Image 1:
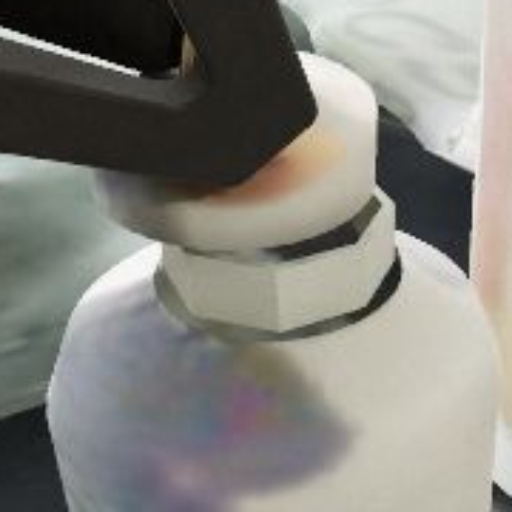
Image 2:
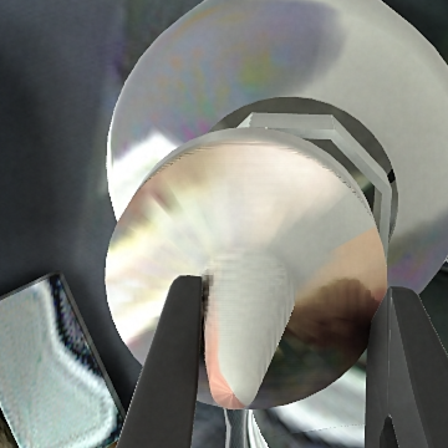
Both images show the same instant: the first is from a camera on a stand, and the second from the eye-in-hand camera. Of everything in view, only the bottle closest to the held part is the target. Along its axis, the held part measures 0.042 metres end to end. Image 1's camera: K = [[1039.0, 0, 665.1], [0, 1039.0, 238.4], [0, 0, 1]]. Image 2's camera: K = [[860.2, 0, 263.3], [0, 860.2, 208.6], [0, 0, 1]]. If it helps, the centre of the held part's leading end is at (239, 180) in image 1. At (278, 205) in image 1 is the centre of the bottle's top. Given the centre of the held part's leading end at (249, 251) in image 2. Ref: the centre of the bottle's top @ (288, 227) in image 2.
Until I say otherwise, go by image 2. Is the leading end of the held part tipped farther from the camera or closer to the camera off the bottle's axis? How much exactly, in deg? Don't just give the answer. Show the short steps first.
Leading end at (249, 251)
30 mm back along its center line: (239, 341)
If it were straight, that would be at (237, 346)
The difference has a component of 5.0 px closer to the camera
At about 8.01 px/mm, that's 5.0 / 8.01 = 0.6 mm
Its tail end leans asin(0.6 / 30) = 1° that way, so its leading end points farther from the camera
So: Farther, 1 degree

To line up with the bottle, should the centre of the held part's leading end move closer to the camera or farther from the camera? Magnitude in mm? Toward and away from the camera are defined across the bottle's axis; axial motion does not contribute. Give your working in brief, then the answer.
Image 2: leading end at (249, 251), bottle at (288, 227)
Image 1: leading end at (239, 180), bottle at (278, 205)
Let g be the gap along the axis, d the offset away from image 2's camera, and s the offset to the right in image 2
s ≈ -5.4 mm
In image 2 it looks 3.6 mm out along the axis: 0.33 g + 0.94 d + 0.06 s = 3.6
In image 1 it looks 3.8 mm out along the axis: 0.85 g - 0.16 d - 0.51 s = 3.8
Solving: g = 1.9 mm, d = 3.5 mm
So: Closer, 3.5 mm
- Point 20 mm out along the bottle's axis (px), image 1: (270, 77)
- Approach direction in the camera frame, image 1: [-0.15, 0.83, 0.54]
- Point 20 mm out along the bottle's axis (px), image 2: (287, 280)
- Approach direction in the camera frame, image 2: [0.03, -0.31, 0.95]
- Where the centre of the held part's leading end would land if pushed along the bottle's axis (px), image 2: (250, 246)
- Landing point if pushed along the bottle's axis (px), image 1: (240, 191)
